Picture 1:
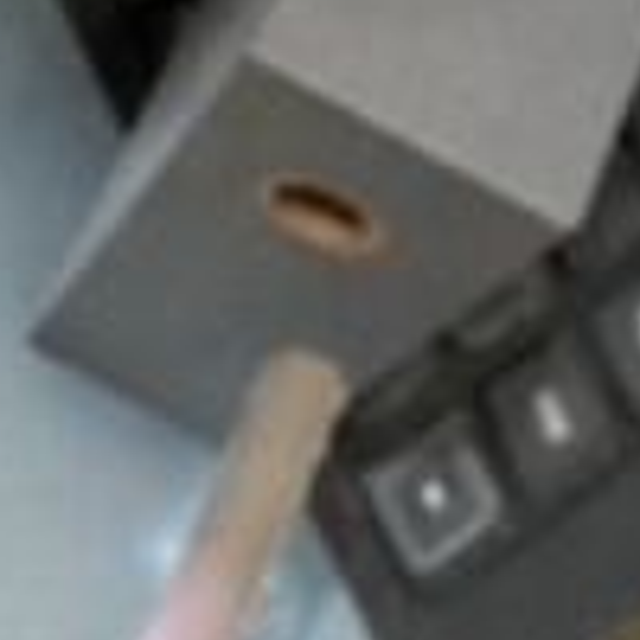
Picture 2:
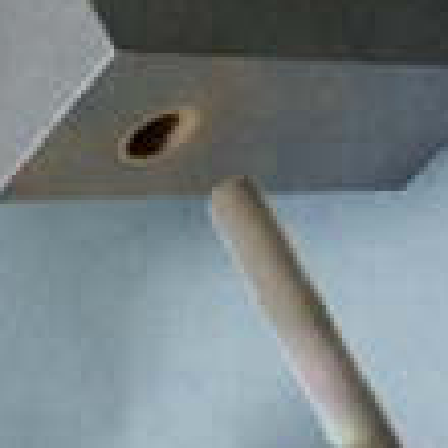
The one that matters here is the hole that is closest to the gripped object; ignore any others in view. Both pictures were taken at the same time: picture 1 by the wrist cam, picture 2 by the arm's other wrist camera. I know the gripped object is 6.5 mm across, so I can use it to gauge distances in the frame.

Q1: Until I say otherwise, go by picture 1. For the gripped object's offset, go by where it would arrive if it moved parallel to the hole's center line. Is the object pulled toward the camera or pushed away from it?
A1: pushed
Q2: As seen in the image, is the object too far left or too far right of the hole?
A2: Too far right
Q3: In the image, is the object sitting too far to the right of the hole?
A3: Yes
